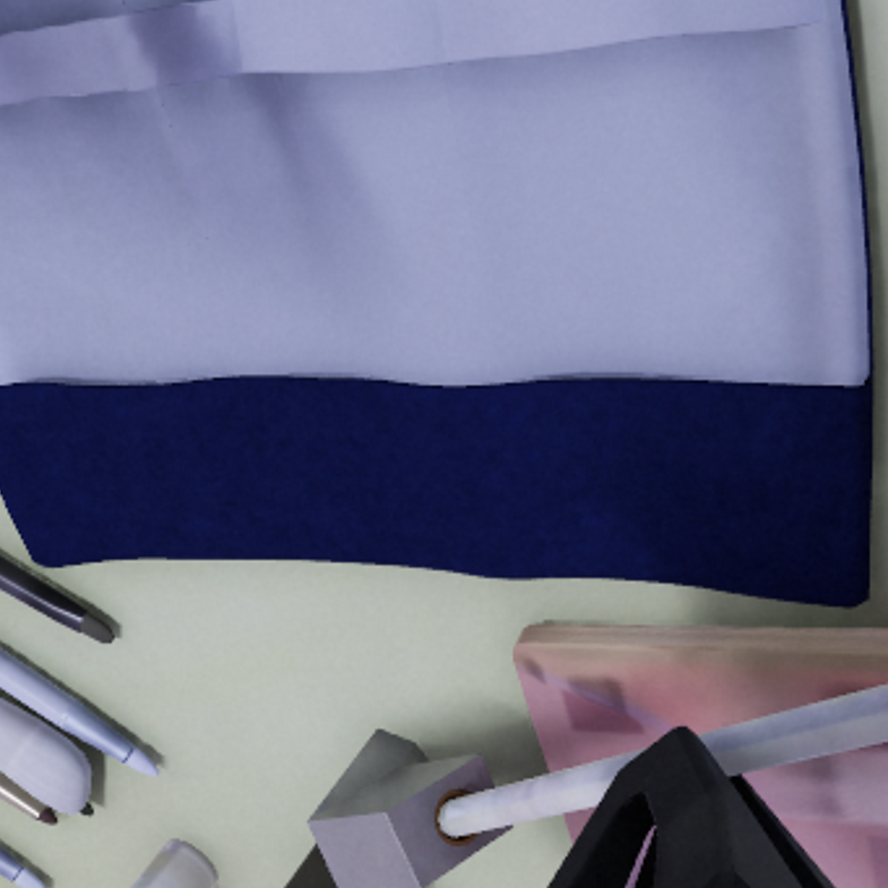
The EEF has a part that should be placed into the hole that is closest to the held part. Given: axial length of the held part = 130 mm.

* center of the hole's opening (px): (458, 817)
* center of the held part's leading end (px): (452, 818)
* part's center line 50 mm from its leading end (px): (599, 783)
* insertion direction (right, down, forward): [-0.61, 0.21, 0.77]
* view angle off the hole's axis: 32°
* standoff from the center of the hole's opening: 0.4 mm
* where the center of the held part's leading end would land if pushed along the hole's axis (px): (451, 818)
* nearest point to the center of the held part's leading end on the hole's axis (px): (459, 817)
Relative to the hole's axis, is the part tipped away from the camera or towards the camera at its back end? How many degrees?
towards, 1°
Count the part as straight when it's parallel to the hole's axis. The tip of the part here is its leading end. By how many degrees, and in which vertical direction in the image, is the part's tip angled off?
4° down
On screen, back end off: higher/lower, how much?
Higher, 4°
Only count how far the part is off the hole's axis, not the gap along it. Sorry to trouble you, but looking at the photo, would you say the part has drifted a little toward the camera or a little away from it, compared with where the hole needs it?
toward
